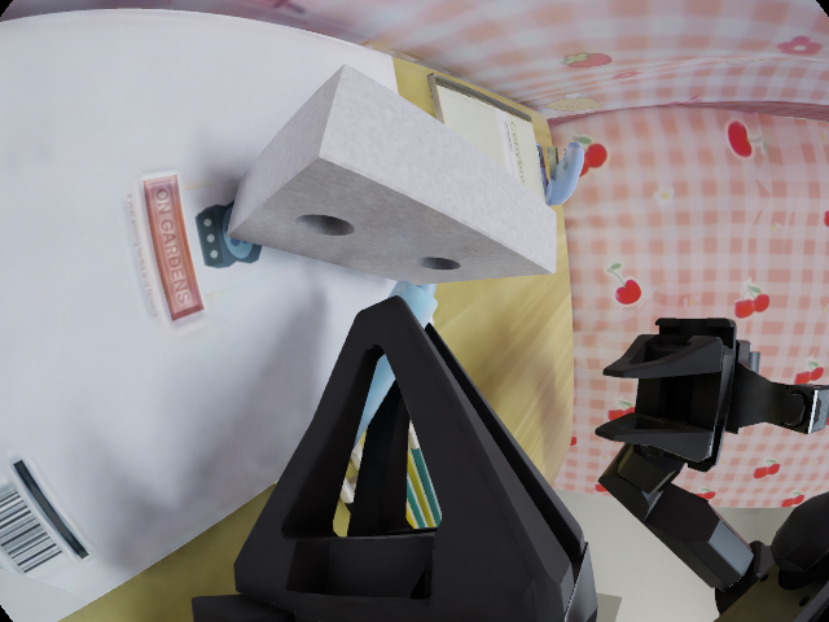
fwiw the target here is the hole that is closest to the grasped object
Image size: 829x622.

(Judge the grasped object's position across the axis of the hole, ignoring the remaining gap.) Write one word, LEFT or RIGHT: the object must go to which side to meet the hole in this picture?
RIGHT

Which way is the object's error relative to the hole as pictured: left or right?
Left

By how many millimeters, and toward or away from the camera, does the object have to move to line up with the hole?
4 mm away from the camera.

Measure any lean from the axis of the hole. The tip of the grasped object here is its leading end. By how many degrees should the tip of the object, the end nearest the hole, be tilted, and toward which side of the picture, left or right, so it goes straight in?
24° to the left

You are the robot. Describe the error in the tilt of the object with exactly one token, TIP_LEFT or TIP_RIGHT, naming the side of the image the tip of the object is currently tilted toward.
TIP_RIGHT

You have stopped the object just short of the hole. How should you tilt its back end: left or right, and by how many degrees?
Right, 24°

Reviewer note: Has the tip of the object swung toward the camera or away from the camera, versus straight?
The tip has swung 4° away from the camera.

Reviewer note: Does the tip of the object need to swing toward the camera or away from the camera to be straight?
The tip needs to swing 4° toward the camera.

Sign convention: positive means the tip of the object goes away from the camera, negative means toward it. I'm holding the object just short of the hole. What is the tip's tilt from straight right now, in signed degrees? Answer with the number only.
4
